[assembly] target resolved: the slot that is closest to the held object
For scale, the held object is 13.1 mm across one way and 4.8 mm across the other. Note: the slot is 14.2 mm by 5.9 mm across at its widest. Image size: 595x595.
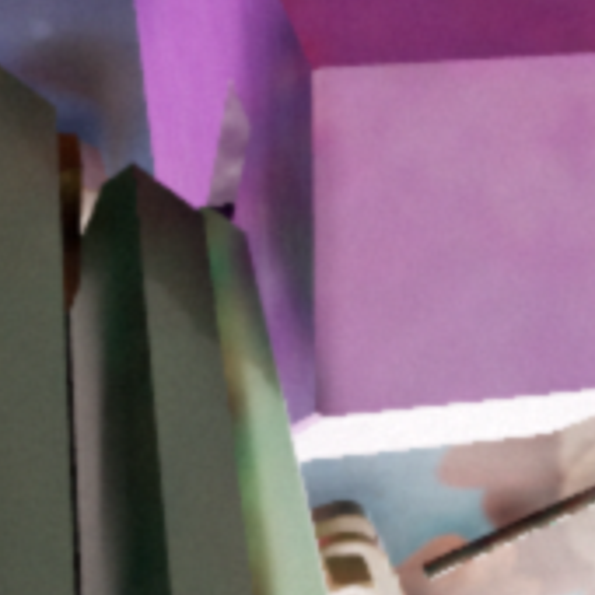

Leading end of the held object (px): (78,223)
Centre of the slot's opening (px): (227,169)
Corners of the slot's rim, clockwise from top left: (230,74), (250,127), (224,263), (205,208)
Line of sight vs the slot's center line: 73.7°
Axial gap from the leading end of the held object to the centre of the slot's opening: 13.8 mm
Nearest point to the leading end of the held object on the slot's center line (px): (53,181)
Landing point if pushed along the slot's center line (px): (263,210)
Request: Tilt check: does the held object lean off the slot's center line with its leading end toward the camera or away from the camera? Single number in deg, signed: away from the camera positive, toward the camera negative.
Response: -6.0
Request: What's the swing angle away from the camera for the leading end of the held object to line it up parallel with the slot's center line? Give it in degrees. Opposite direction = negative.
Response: 6.0
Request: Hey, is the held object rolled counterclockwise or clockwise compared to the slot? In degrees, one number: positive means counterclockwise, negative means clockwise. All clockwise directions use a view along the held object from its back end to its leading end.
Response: 4.1
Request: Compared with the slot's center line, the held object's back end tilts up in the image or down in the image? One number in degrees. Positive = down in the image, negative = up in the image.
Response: -0.2
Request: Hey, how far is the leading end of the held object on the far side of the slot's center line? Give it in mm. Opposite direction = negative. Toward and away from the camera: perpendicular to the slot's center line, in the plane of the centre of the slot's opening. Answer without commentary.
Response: -8.4
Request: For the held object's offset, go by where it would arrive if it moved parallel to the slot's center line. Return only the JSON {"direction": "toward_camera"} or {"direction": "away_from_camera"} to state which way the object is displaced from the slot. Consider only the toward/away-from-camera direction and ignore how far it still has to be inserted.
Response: {"direction": "toward_camera"}
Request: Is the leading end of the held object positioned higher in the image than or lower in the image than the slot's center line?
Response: Lower
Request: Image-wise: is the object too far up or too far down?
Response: Too far down
